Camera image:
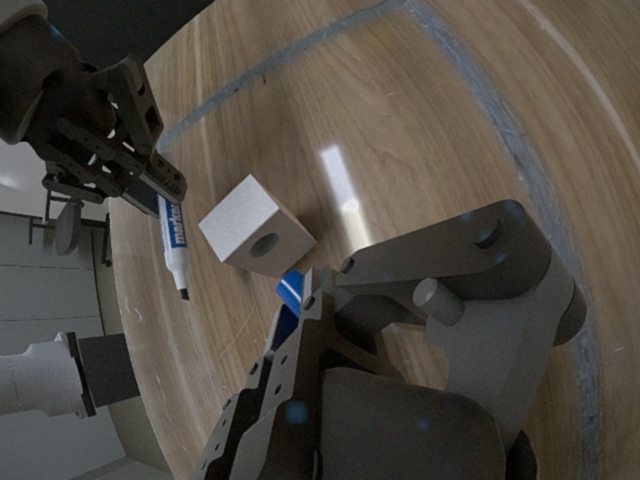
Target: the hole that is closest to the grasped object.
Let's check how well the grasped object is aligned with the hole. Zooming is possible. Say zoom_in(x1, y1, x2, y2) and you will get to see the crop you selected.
zoom_in(190, 190, 330, 330)
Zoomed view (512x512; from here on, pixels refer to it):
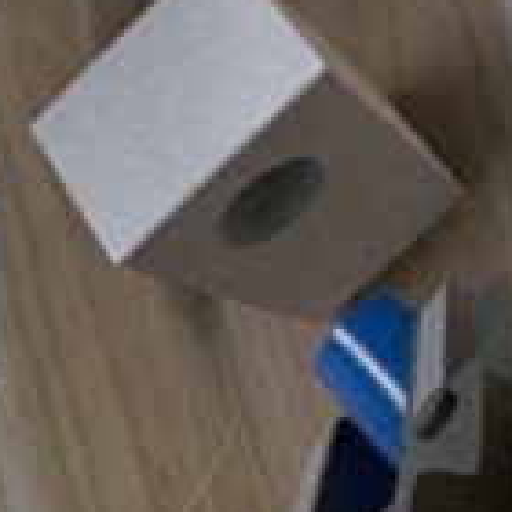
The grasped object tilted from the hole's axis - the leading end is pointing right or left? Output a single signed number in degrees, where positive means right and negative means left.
-7
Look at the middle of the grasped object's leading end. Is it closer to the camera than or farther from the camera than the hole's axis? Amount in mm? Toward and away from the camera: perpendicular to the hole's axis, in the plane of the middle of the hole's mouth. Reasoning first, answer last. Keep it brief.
Leading end at x=355, y=331, hole at x=273, y=203
Gap along the axis ≈ 28.5 mm
Pushed straight in, it lands at x=238, y=178
Its miss has a component of 41.4 px closer to the camera
Scale that way ≈ 3.09 px/mm
Offset = 41.4 / 3.09 = 13.4 mm
So: 13.4 mm closer
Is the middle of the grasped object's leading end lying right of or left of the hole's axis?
left
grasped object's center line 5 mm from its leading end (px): x=381, y=357
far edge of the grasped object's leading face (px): x=366, y=345
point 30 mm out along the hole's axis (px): x=390, y=354
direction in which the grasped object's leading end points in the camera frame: [-0.71, -0.63, 0.32]
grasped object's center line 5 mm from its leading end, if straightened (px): x=378, y=360
